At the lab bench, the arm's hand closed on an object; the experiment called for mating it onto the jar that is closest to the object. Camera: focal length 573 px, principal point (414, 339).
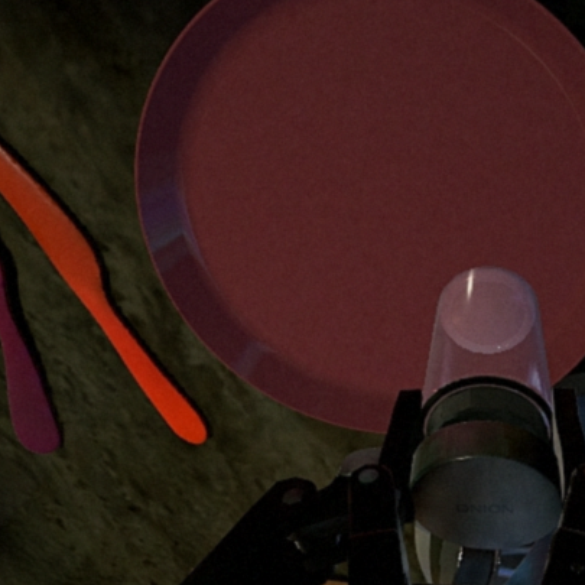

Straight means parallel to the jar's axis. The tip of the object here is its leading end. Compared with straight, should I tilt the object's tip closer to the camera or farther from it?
Farther from the camera.
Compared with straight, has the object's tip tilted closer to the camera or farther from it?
Closer to the camera.
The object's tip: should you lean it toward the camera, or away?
away
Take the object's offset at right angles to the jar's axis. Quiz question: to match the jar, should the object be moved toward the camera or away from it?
Toward it
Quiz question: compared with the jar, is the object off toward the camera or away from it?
Away from it
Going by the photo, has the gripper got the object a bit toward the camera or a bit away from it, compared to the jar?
A bit away from the camera, 3.1 mm.
